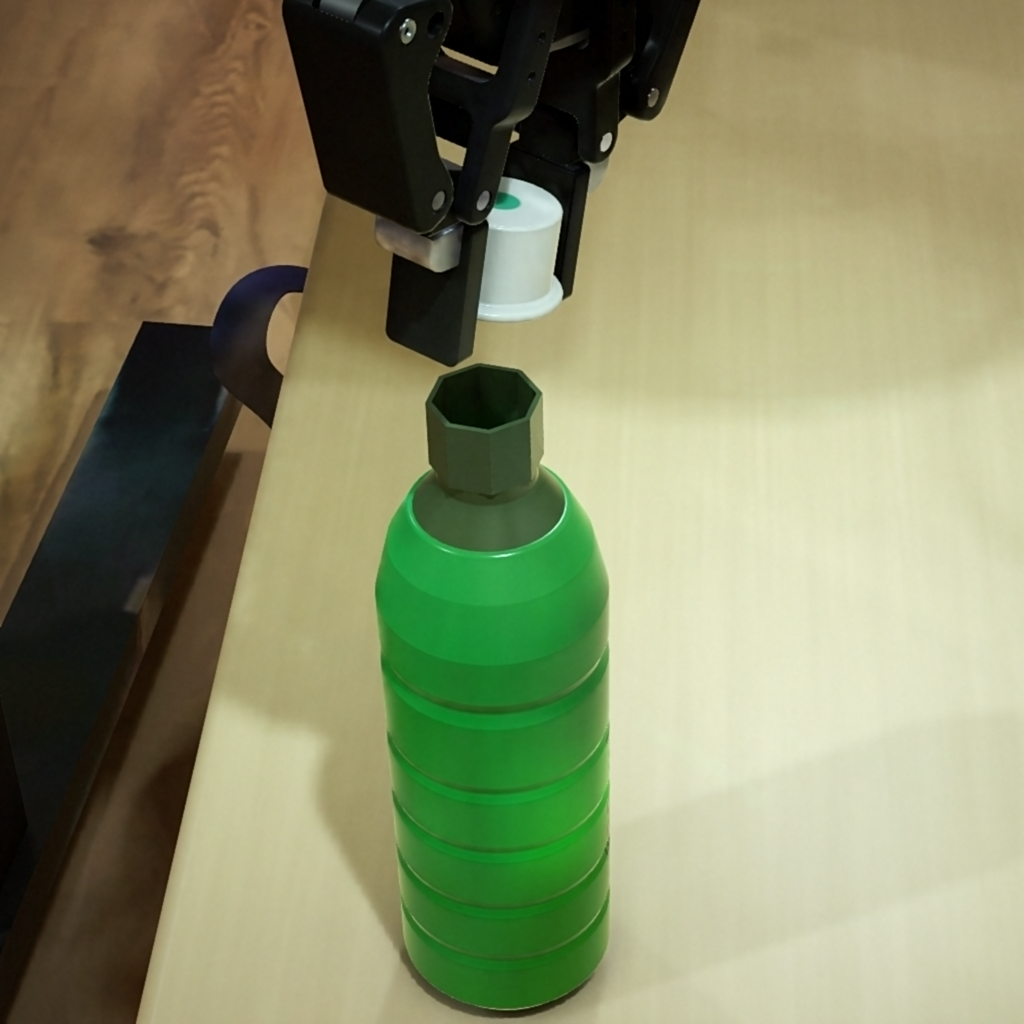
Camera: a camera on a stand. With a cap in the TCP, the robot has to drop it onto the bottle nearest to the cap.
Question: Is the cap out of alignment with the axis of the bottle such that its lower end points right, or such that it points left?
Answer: Left
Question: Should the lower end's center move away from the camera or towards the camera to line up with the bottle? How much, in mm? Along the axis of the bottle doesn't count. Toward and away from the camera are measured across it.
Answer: Away, 2 mm
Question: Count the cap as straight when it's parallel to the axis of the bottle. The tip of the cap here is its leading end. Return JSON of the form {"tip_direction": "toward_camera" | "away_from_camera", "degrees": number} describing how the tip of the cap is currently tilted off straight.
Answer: {"tip_direction": "toward_camera", "degrees": 8}
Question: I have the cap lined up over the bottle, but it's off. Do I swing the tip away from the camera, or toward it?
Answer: Away from the camera.
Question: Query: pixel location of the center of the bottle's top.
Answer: [483, 397]
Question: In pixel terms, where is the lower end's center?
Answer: [487, 289]
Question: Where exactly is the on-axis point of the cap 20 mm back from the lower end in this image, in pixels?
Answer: [498, 213]
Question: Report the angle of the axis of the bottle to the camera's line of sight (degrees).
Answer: 53°
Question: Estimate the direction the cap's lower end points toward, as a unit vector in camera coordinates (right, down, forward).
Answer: [-0.13, 0.85, 0.51]
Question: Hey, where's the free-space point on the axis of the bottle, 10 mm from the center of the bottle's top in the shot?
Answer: [482, 365]
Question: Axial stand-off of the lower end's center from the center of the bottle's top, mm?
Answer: 34 mm
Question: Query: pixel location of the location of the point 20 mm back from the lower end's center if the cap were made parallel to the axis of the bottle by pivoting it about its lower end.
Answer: [484, 219]
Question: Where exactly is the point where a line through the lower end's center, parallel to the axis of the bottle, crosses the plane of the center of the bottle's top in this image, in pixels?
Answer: [491, 401]
